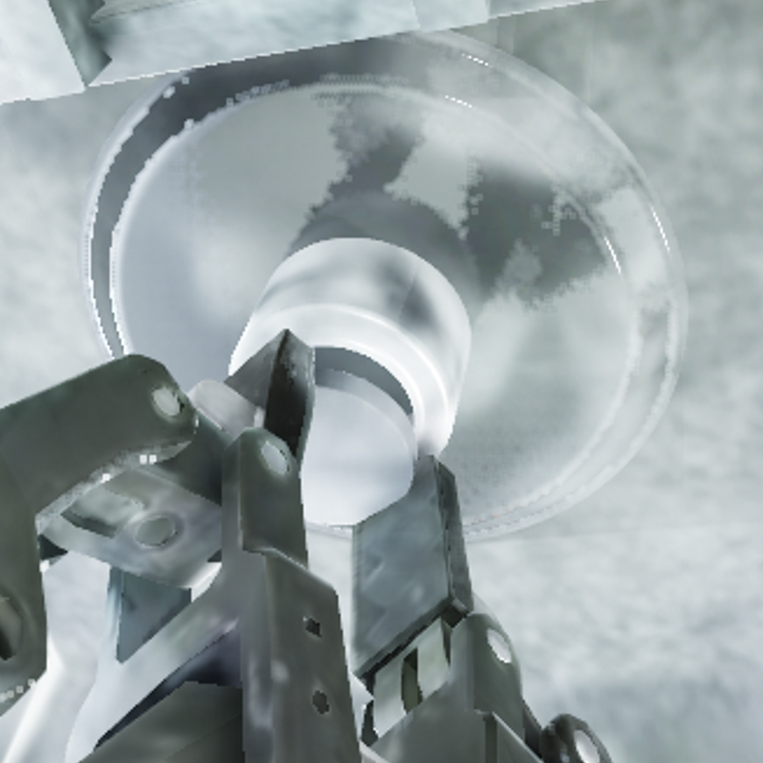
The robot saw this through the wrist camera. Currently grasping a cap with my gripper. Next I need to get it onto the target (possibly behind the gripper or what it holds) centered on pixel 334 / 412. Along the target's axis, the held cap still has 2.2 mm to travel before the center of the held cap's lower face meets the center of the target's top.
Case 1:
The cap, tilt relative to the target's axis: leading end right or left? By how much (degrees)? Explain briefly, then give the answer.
Leading end at [328, 436]
10 mm back along its center line: [314, 477]
If it were straight, that would be at [314, 475]
The difference has a component of 1.4 px right
At about 5.53 px/mm, that's 1.4 / 5.53 = 0.3 mm
Its rear end leans asin(0.3 / 10) = 2° that way, so its leading end points left
=> left, 2 degrees
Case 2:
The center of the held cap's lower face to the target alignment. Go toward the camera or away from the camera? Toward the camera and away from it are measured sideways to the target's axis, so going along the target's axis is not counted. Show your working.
Leading end at [328, 436], target at [334, 412]
Gap along the axis ≈ 2.2 mm
Pushed straight on, it lands at [331, 428]
Its miss has a component of 16.2 px away from the camera
Scale that way ≈ 4.03 px/mm
Offset = 16.2 / 4.03 = 4.0 mm
=> toward
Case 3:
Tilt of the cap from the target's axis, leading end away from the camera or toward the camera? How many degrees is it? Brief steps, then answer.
If it were straight, the cap would be seen about 44° from end-on
It's seen about 47° from end-on
Its rear end leans 47 - 44 = 3° away from the camera, so its leading end points toward the camera
=> toward, 3 degrees
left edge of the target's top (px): [253, 382]
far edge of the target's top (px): [312, 472]
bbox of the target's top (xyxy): [252, 341, 418, 478]
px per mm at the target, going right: 5.2
